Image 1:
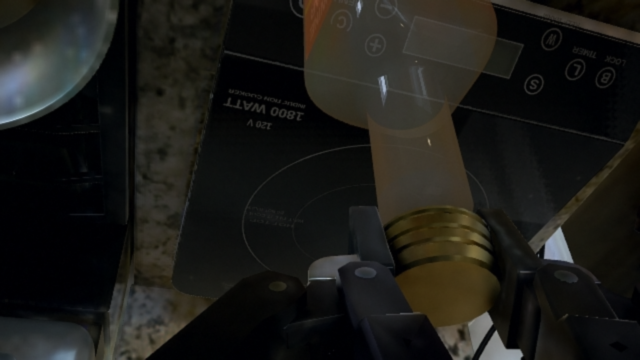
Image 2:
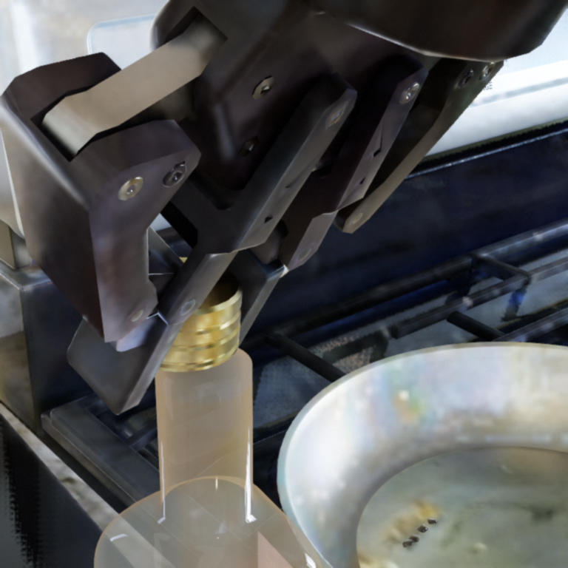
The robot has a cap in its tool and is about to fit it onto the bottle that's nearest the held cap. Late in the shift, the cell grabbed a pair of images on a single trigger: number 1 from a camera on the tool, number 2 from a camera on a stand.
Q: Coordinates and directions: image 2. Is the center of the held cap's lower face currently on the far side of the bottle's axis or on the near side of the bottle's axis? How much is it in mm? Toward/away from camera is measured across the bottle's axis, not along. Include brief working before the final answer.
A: Image 2: leading end at [177, 340], bottle at [203, 364]
Image 1: leading end at [431, 243], bottle at [425, 212]
Let g be the gap along the axis, d the offset away from image 2's camera, and s the offset to the right in image 2
s ≈ -6.3 mm
In image 2 it looks 6.3 mm out along the axis: 0.87 g + 0.5 d + 0.01 s = 6.3
In image 1 it looks 0.0 mm across the axis (right is positive): -0.88 d - 0.48 s = 0.0
Solving: g = 5.3 mm, d = 3.4 mm
Answer: 3.4 mm to the far side

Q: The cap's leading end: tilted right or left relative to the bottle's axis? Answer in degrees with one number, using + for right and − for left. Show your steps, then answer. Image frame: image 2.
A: Leading end at [177, 340]
10 mm back along its center line: [179, 305]
If it were straight, that would be at [176, 305]
The difference has a component of 2.7 px right
At about 4.02 px/mm, that's 2.7 / 4.02 = 0.7 mm
Its back end leans asin(0.7 / 10) = 4° that way, so its leading end points left
Answer: -4
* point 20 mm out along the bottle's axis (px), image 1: [438, 277]
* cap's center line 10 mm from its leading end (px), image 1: [436, 274]
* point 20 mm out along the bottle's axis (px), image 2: [201, 293]
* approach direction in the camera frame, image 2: [-0.01, 0.90, 0.43]
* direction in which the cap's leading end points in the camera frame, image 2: [-0.08, 0.89, 0.45]
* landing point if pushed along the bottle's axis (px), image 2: [178, 358]
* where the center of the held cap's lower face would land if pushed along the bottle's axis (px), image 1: [428, 227]

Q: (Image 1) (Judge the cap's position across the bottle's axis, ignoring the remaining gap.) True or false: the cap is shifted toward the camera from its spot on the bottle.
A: False

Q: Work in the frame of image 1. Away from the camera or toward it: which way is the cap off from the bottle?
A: away
